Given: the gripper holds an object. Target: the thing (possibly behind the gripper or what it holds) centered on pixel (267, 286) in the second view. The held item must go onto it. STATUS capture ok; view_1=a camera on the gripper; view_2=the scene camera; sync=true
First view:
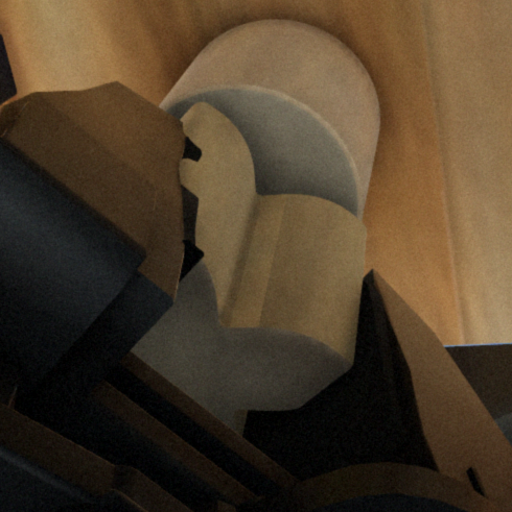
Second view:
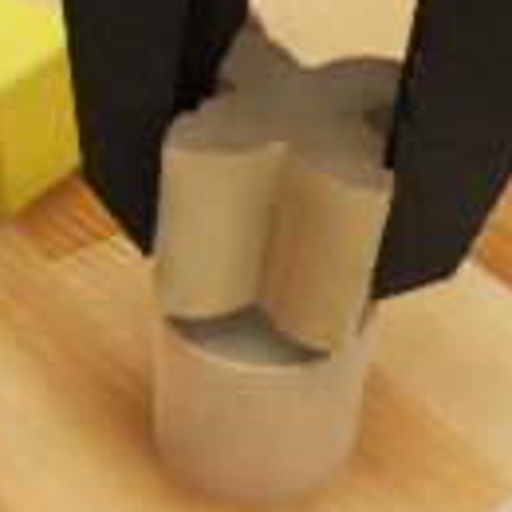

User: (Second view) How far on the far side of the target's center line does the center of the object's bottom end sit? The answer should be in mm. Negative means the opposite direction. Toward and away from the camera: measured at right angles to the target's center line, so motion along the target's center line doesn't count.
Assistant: -1.9

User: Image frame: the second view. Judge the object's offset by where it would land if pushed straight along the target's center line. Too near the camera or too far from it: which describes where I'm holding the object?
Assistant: Too near the camera.

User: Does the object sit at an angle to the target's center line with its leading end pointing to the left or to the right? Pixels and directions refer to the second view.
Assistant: Left

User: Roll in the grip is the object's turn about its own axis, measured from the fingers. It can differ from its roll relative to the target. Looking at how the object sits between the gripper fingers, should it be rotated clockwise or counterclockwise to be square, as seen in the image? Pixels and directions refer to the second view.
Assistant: Clockwise

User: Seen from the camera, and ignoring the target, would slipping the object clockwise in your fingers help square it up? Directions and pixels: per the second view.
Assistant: Yes

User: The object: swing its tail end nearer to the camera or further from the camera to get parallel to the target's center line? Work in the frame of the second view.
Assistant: Further

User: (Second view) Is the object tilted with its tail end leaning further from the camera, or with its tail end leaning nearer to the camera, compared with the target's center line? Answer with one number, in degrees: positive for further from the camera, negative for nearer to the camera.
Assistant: -2.6
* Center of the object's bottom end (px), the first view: (220, 232)
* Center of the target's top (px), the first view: (239, 200)
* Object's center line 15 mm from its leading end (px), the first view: (196, 307)
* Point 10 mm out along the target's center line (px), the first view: (221, 237)
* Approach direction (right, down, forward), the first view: [0.28, -0.42, 0.87]
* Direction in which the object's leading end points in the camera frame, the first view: [0.23, -0.49, 0.84]
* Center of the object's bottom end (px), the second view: (268, 263)
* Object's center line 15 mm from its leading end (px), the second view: (284, 173)
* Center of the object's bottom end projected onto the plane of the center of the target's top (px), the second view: (265, 296)
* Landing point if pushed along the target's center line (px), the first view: (229, 211)
